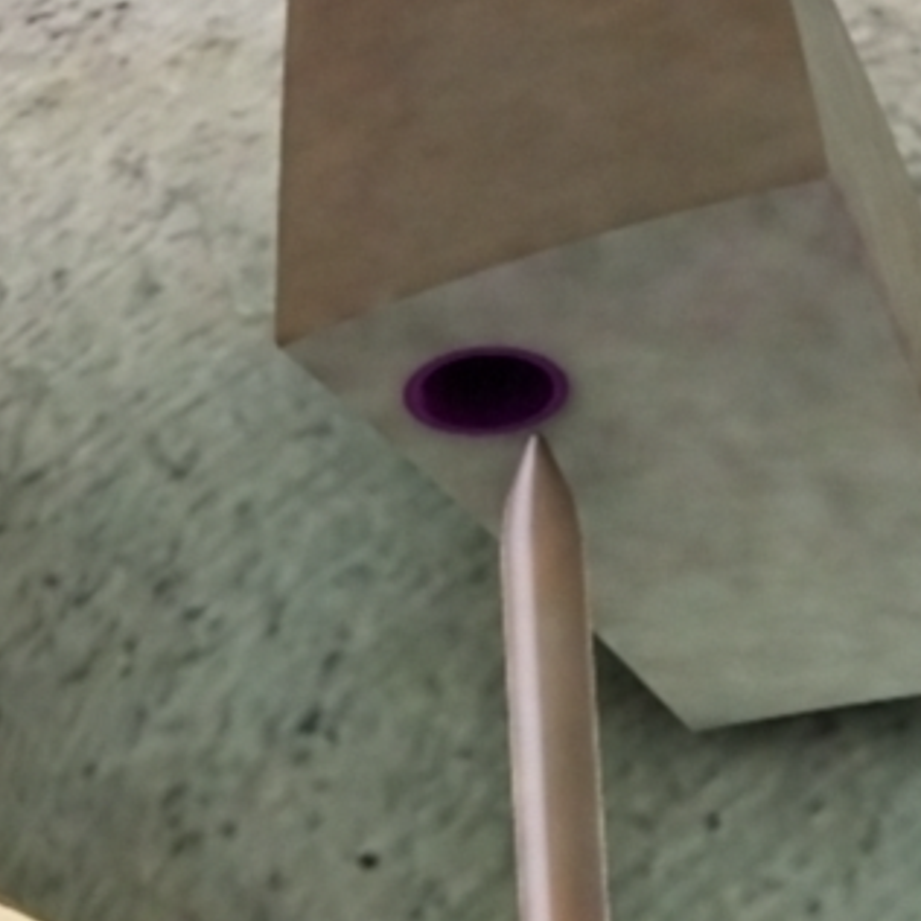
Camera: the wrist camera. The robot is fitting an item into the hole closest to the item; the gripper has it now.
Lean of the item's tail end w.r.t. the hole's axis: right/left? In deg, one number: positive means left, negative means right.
1
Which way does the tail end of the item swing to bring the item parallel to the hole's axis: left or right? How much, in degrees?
1° right
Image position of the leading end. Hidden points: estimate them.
[537, 438]
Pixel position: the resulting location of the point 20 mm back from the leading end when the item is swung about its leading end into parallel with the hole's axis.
[555, 694]
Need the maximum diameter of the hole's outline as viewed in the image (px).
138
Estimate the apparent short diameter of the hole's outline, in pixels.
74
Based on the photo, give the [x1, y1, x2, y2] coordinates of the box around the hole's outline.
[417, 354, 554, 428]
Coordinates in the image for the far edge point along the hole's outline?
[489, 428]
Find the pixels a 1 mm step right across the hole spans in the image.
15.9
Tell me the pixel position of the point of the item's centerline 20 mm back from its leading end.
[551, 704]
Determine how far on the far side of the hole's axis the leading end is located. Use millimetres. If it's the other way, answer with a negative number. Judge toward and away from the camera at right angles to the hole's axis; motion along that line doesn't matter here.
0.4
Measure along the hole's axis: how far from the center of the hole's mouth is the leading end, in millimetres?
4.1 mm
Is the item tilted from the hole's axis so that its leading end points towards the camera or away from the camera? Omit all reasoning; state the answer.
Towards
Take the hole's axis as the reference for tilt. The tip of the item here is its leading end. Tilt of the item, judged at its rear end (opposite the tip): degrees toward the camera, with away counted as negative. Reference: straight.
-4°
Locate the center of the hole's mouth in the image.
[486, 392]
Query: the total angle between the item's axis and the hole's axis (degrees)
4
